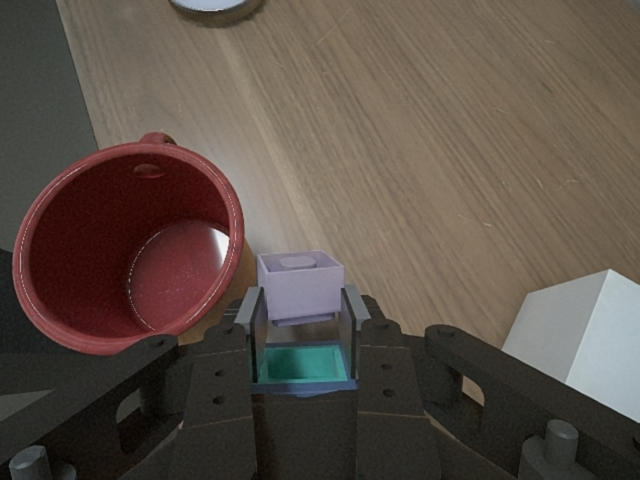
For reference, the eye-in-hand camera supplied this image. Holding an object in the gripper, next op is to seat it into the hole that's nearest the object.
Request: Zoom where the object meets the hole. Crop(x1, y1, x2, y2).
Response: crop(210, 240, 410, 440)
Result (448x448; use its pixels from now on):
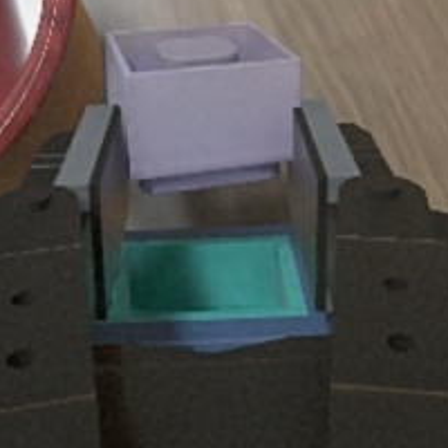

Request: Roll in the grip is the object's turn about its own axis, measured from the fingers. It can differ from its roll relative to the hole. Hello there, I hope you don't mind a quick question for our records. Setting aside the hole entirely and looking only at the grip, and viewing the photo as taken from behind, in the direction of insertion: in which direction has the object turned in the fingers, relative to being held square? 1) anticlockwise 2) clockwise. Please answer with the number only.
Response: 1

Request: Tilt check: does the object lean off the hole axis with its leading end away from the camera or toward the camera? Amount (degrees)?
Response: away, 7.7 degrees

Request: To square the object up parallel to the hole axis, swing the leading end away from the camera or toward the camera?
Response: toward

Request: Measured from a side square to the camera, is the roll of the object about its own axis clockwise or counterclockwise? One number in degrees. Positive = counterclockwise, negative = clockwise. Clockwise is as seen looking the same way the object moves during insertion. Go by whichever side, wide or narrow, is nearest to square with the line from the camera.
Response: +12.4

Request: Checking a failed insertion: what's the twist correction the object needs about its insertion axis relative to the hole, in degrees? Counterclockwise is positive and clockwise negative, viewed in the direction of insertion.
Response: -13.8°
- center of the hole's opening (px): (201, 274)
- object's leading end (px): (199, 160)
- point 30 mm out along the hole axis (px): (197, 127)
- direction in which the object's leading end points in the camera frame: [0.01, 0.98, 0.20]

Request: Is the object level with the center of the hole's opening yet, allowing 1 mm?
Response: no
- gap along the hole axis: 23.3 mm
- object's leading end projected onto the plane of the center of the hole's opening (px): (202, 274)
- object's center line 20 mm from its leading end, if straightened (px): (196, 61)
